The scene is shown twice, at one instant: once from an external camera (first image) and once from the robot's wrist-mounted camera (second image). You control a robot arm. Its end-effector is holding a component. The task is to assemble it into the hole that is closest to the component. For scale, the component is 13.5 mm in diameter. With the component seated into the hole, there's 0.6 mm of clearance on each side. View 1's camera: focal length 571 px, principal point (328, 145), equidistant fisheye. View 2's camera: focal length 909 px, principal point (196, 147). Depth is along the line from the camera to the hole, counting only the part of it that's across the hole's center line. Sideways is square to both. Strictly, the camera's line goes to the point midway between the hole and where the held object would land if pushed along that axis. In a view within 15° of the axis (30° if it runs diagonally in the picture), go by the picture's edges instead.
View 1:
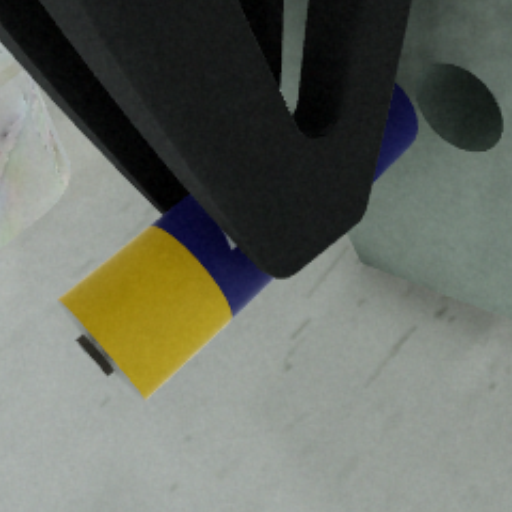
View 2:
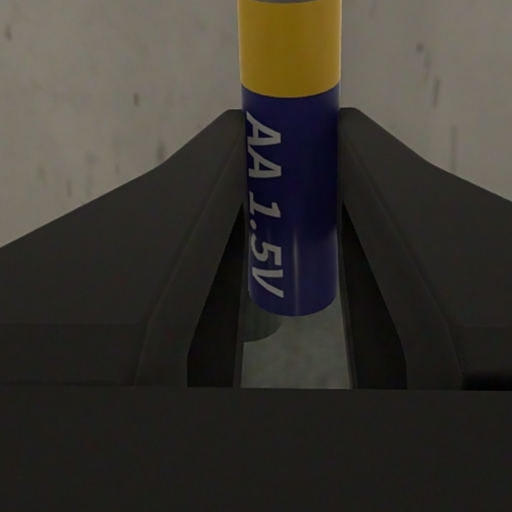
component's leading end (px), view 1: (378, 110)
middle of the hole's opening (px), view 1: (457, 109)
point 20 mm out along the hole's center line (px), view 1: (367, 196)
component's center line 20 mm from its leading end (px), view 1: (282, 193)
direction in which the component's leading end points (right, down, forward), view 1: [0.62, -0.53, 0.57]
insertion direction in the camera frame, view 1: [0.67, -0.56, 0.49]
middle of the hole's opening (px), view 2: (236, 314)
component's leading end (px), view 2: (292, 290)
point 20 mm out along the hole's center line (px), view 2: (243, 204)
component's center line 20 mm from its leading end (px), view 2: (291, 177)
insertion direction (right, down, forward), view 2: [-0.03, 0.91, 0.41]
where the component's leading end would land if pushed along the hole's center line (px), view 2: (289, 327)
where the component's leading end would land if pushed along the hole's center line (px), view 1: (407, 85)
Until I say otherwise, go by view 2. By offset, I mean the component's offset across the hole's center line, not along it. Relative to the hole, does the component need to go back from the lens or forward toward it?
Back from the lens, 2 mm.
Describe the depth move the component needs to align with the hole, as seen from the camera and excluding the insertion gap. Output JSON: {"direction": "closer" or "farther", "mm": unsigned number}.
{"direction": "farther", "mm": 2}
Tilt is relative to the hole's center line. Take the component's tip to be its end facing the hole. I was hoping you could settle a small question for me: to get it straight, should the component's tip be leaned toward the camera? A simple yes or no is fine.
Yes
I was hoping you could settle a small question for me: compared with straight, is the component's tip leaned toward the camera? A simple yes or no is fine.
No
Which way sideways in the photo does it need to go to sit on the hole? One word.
left
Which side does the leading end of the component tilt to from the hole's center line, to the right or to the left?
right
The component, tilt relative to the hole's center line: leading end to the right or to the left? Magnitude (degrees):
5° right
